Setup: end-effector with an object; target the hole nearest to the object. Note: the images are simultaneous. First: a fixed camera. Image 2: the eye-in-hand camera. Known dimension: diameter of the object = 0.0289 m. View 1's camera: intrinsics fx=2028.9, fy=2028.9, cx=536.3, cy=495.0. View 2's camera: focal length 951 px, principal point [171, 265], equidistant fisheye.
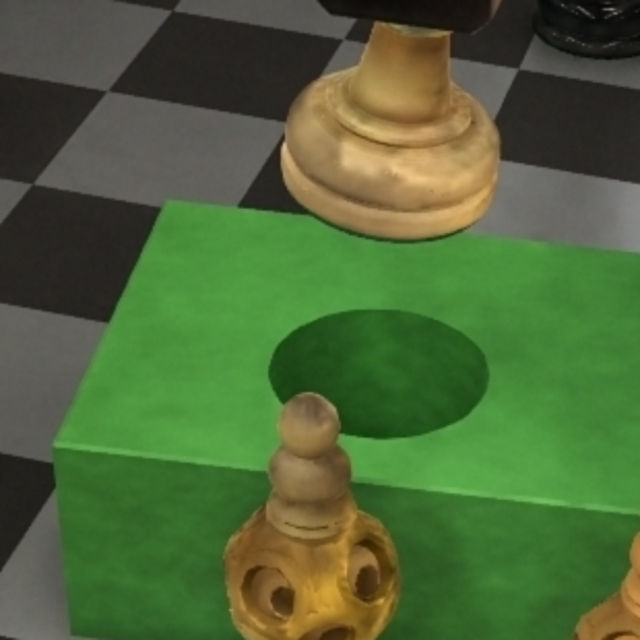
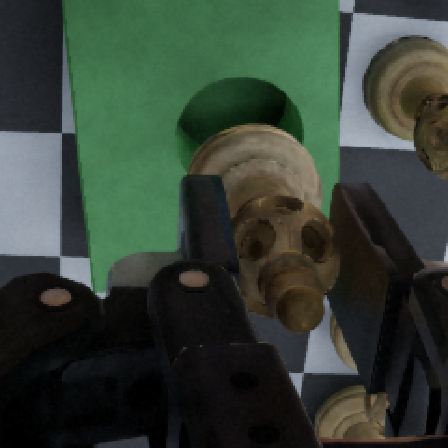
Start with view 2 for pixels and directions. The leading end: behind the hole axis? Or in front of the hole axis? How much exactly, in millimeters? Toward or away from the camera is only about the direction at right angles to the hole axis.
0.2 mm in front

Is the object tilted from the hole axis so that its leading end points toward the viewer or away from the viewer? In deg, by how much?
6 deg away

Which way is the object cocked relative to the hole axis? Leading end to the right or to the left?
left

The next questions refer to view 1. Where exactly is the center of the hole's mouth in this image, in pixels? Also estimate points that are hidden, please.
[379, 371]

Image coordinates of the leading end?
[386, 184]

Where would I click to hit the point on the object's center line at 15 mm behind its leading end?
[401, 87]

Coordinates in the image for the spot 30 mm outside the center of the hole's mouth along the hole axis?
[384, 190]

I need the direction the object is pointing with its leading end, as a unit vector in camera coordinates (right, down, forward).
[-0.18, 0.74, 0.64]

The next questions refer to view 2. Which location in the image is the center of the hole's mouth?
[240, 138]

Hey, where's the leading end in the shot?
[250, 187]

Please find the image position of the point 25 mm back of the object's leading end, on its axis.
[264, 224]

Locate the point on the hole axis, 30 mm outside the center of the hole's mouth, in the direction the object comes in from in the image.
[252, 185]

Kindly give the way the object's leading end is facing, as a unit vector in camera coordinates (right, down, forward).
[-0.03, -0.36, 0.93]

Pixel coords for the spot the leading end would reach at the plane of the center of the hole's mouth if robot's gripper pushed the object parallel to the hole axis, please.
[237, 138]

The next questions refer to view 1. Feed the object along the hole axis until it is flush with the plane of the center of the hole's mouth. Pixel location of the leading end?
[380, 369]

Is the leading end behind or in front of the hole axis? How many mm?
0.5 mm behind
